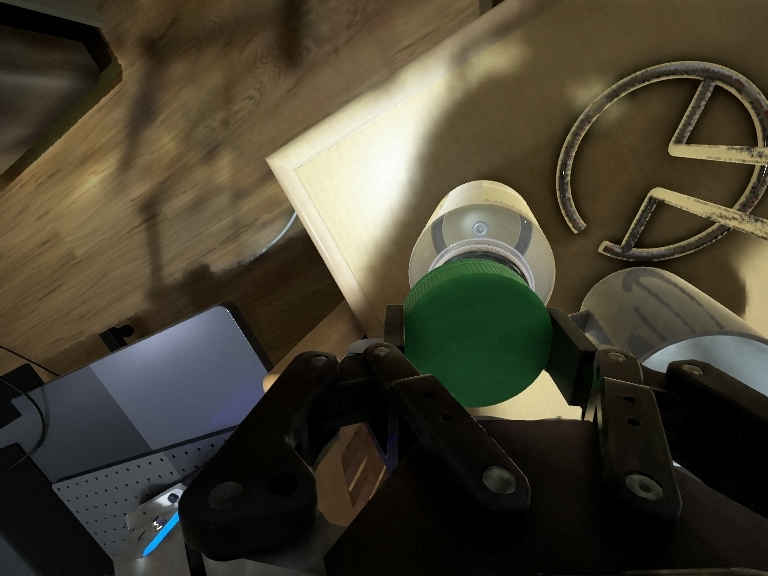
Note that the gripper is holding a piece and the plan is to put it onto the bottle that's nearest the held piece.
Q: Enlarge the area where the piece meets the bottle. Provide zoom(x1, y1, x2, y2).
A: zoom(380, 230, 590, 440)
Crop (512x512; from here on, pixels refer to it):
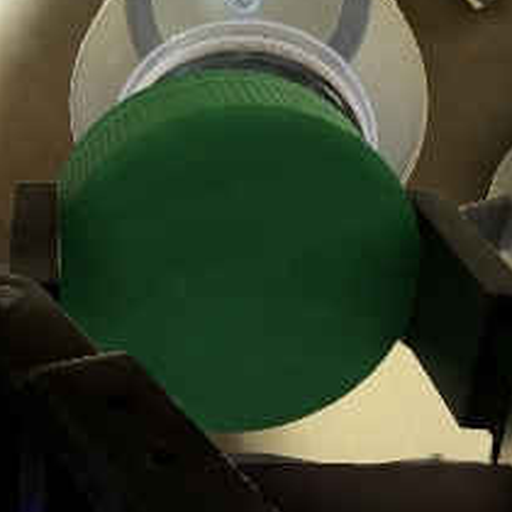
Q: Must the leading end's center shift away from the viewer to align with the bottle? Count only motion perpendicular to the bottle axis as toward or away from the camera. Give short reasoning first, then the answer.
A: Leading end at (214, 230), bottle at (239, 167)
Gap along the axis ≈ 25.6 mm
Pushed straight on, it lands at (218, 173)
Its miss has a component of 7.7 px away from the viewer
Scale that way ≈ 4.65 px/mm
Offset = 7.7 / 4.65 = 1.7 mm
Answer: No
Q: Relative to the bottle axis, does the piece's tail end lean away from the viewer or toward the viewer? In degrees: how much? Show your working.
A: Leading end at (214, 230)
10 mm back along its center line: (224, 256)
If it were straight, that would be at (212, 256)
The difference has a component of 0.9 px toward the viewer
At about 5.37 px/mm, that's 0.9 / 5.37 = 0.2 mm
Its tail end leans asin(0.2 / 10) = 1° that way, so its leading end points away from the viewer
Answer: 1 degree toward
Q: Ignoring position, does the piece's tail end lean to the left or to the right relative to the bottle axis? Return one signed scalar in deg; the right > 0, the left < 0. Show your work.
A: Leading end at (214, 230)
10 mm back along its center line: (224, 256)
If it were straight, that would be at (212, 256)
The difference has a component of 12.6 px to the right
At about 6.17 px/mm, that's 12.6 / 6.17 = 2.0 mm
Its tail end leans asin(2.0 / 10) = 12° that way, so its leading end points to the left
Answer: 12
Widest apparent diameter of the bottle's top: 253 px
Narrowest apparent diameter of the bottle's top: 226 px
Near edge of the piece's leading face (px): (222, 69)
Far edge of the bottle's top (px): (232, 276)
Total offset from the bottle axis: 4.2 mm
